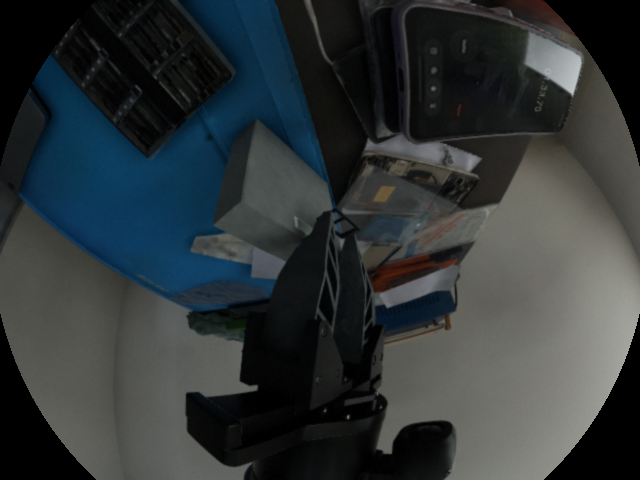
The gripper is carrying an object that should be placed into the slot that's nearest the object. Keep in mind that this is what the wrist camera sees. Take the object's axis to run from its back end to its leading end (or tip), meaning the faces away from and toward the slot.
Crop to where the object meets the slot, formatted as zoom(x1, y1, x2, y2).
zoom(280, 170, 380, 270)
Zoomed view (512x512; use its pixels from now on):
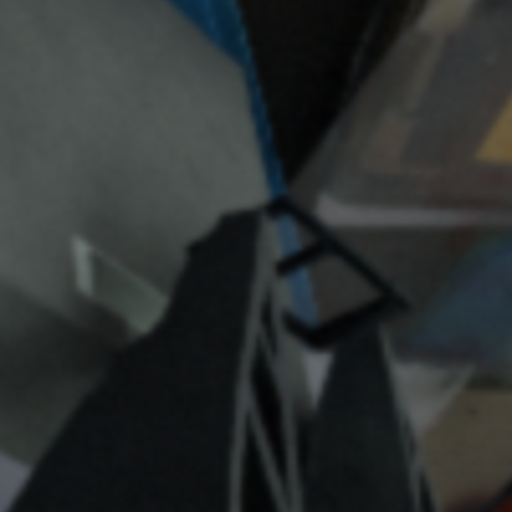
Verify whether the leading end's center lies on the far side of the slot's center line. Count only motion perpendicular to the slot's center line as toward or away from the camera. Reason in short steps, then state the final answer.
Leading end at [252, 305], slot at [191, 338]
Gap along the axis ≈ 5.6 mm
Pushed straight in, it lands at [214, 324]
Its miss has a component of 27.0 px away from the camera
Scale that way ≈ 3.63 px/mm
Offset = 27.0 / 3.63 = 7.4 mm
Answer: Yes
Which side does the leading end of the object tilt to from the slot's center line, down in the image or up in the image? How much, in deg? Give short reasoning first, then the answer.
Leading end at [252, 305]
10 mm back along its center line: [325, 270]
If it were straight, that would be at [324, 268]
The difference has a component of 2.3 px down in the image
At about 8.69 px/mm, that's 2.3 / 8.69 = 0.3 mm
Its back end leans asin(0.3 / 10) = 2° that way, so its leading end points up in the image
Answer: Up, 2°
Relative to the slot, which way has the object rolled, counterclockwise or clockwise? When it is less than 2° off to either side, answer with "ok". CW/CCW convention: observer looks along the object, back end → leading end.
Counterclockwise
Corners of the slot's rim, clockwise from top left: [88, 247], [271, 373], [279, 416], [92, 295]
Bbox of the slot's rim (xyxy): [88, 247, 279, 416]
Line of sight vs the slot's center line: 64°
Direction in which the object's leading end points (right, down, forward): [-0.81, 0.38, 0.44]
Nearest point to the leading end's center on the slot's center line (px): [231, 318]
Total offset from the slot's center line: 7.5 mm
